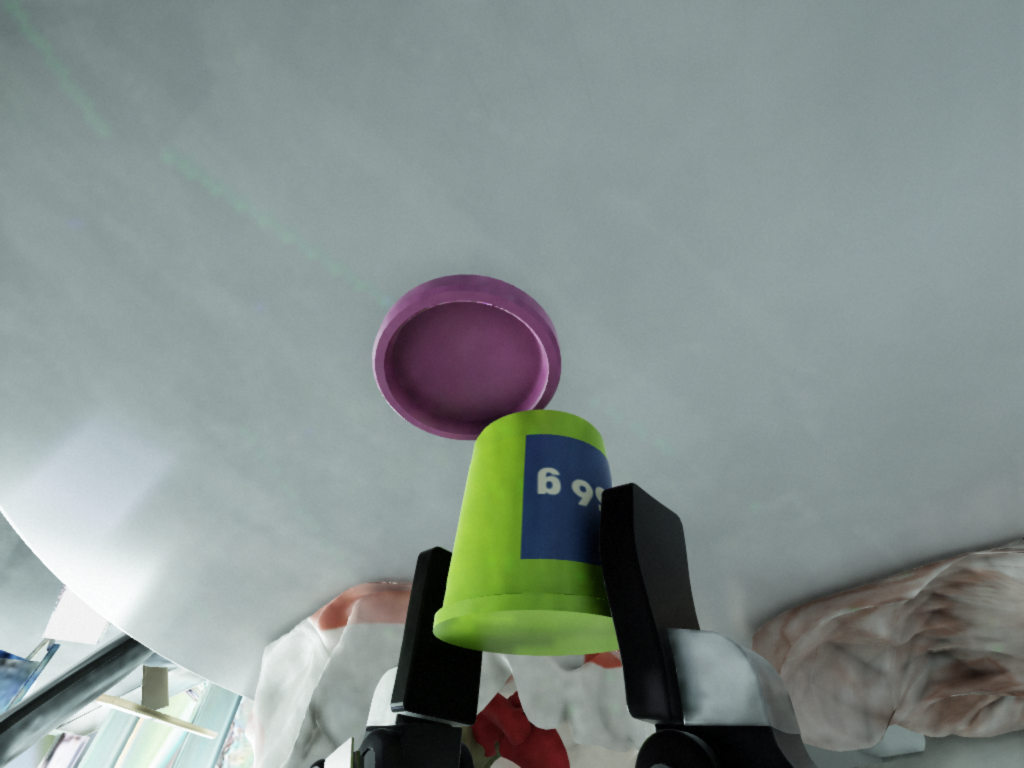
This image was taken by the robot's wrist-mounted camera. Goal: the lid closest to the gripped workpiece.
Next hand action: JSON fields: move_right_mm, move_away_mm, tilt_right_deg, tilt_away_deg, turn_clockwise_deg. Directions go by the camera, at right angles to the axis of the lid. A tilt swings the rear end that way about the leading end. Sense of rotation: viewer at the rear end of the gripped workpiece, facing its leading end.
{"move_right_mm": -20.2, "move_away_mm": -20.9, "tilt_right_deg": 1, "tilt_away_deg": -10, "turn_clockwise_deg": 0}

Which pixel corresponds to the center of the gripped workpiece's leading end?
[538, 447]

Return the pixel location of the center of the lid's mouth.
[465, 375]

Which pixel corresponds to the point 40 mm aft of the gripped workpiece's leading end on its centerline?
[539, 603]

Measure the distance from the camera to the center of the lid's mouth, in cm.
11.4 cm

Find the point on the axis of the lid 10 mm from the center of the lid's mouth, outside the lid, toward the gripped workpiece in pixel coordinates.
[461, 402]

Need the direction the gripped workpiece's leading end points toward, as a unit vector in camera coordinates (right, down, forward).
[0.03, -0.77, 0.64]

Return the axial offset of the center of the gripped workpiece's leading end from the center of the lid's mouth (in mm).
4.9 mm

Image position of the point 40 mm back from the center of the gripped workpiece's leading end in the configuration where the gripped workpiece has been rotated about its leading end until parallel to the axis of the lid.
[543, 591]

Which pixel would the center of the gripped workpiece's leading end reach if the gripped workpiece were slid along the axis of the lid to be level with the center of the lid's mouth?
[537, 435]
